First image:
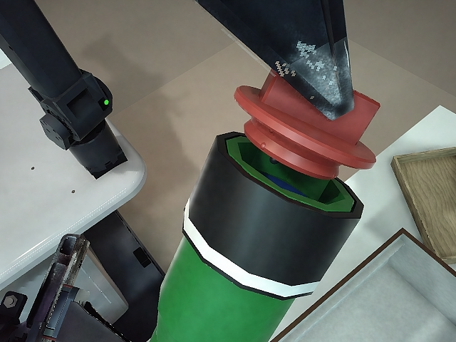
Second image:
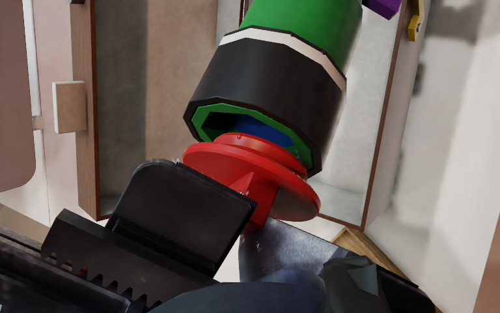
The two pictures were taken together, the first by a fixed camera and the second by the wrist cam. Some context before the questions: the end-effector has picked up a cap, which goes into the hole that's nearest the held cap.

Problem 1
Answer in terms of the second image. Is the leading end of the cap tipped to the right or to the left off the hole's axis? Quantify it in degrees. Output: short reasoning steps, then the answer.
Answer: Leading end at (260, 159)
10 mm back along its center line: (251, 180)
If it were straight, that would be at (251, 180)
The difference has a component of 0.2 px to the left
At about 2.51 px/mm, that's 0.2 / 2.51 = 0.1 mm
Its rear end leans asin(0.1 / 10) = 1° that way, so its leading end points to the right
So: 1 degree right
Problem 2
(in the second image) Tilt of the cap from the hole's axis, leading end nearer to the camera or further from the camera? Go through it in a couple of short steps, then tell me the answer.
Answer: If it were straight, the cap would be seen about 66° from end-on
It's seen about 68° from end-on
Its rear end leans 68 - 66 = 2° further from the camera, so its leading end points nearer to the camera
So: Nearer
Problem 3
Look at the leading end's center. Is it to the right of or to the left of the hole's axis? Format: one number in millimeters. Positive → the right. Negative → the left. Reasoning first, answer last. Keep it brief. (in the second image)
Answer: Leading end at (260, 159), hole at (250, 143)
Gap along the axis ≈ 4.8 mm
Pushed straight in, it lands at (265, 149)
Its miss has a component of 15.4 px to the right
Scale that way ≈ 2.43 px/mm
Offset = 15.4 / 2.43 = 6.3 mm
So: 6.3
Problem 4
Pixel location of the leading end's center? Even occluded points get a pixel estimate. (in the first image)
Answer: (289, 151)
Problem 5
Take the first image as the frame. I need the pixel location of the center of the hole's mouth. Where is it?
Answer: (290, 170)
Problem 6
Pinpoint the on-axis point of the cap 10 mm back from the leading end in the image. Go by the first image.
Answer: (301, 129)
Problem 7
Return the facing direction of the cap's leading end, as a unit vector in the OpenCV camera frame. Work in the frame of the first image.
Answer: [-0.42, 0.84, 0.35]
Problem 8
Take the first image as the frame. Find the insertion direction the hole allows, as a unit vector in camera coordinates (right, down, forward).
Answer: [-0.39, 0.85, 0.36]
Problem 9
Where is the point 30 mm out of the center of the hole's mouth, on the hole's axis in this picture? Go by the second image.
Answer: (222, 208)
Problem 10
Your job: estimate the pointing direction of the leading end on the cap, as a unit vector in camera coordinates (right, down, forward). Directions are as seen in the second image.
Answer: [0.37, -0.85, 0.37]
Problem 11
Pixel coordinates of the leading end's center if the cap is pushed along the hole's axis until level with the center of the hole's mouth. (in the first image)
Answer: (283, 162)
